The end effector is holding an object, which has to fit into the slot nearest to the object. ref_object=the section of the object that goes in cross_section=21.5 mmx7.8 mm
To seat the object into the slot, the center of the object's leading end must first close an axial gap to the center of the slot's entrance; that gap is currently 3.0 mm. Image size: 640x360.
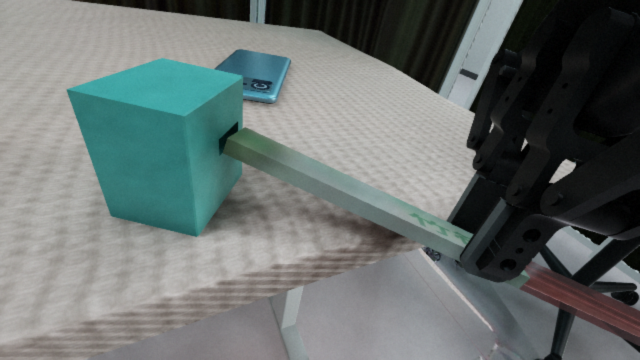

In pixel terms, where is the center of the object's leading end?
[234, 139]
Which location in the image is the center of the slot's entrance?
[229, 137]
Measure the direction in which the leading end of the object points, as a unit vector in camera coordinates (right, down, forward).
[-0.91, -0.42, -0.07]
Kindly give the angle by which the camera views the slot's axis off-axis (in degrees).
69
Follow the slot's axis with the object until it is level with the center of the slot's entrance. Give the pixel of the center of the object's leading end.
[228, 137]
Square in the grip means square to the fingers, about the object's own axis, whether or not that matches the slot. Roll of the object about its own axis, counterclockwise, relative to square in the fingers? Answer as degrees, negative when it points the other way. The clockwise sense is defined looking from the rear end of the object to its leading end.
0
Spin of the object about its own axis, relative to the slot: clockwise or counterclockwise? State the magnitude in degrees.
10° clockwise
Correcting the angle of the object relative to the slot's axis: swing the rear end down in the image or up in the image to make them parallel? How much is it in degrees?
12° up
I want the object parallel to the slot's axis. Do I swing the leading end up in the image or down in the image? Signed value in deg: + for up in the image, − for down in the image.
-12
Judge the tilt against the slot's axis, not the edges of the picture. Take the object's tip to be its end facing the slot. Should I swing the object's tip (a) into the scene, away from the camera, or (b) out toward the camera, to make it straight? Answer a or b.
a
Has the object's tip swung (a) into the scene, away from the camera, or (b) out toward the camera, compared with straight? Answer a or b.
b
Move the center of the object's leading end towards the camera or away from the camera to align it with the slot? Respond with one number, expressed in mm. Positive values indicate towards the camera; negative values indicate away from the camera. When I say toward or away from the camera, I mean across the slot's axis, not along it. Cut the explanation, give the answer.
-1.1
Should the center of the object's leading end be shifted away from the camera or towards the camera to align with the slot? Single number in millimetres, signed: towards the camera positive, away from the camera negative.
-1.1
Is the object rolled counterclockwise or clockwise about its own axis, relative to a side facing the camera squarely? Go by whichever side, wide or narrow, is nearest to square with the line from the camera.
Counterclockwise
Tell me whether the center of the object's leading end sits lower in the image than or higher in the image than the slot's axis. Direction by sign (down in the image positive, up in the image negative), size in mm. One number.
0.2
